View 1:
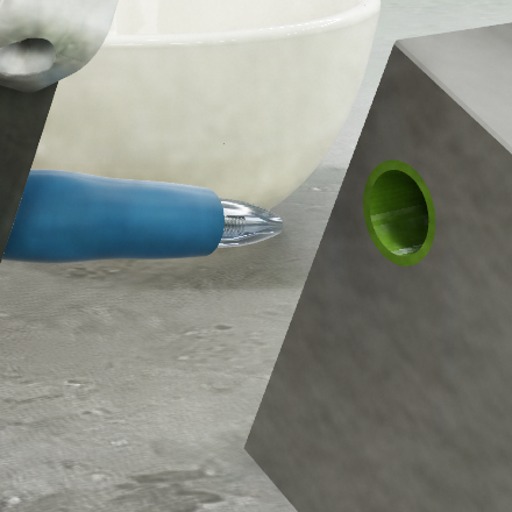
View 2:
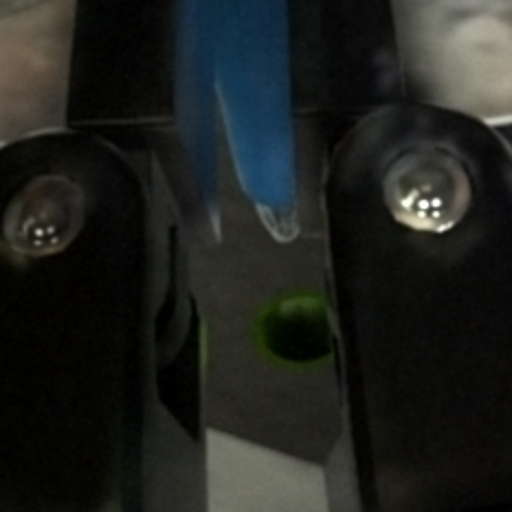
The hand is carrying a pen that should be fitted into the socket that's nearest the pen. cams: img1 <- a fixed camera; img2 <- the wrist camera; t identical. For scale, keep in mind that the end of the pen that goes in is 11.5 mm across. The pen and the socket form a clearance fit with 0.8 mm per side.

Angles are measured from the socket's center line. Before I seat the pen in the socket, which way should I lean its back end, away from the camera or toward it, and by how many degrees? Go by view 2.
Away from the camera, by 11 degrees.
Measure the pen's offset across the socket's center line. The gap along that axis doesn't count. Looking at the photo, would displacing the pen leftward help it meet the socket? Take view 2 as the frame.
No
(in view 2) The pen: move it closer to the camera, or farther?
Farther
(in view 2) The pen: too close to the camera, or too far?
Too close
